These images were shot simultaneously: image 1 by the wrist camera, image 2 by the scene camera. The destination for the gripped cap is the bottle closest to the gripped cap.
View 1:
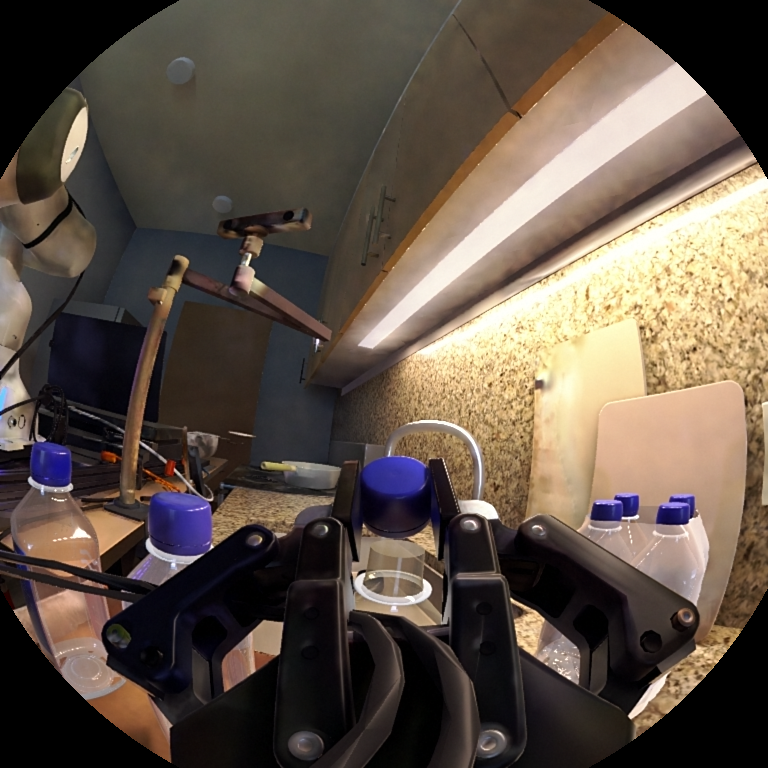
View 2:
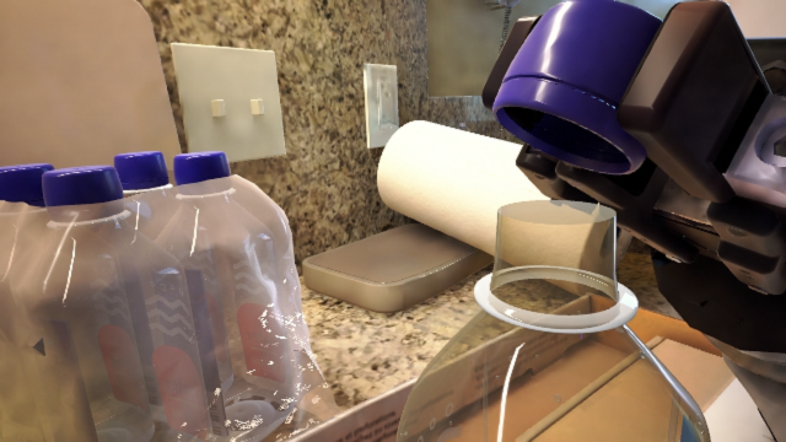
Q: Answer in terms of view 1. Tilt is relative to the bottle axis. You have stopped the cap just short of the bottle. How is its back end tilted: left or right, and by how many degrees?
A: Left, 5.0°
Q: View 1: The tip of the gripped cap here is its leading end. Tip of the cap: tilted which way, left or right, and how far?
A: 5.0° to the right
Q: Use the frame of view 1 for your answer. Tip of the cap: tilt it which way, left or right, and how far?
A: 5.0° to the left
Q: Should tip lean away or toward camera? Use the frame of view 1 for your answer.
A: toward
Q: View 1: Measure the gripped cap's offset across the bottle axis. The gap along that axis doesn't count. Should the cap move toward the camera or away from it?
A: toward
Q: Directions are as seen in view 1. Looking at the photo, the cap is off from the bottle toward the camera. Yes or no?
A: No
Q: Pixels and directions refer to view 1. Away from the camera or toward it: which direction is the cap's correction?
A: Toward the camera.
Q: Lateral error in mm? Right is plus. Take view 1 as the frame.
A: -2.2 mm
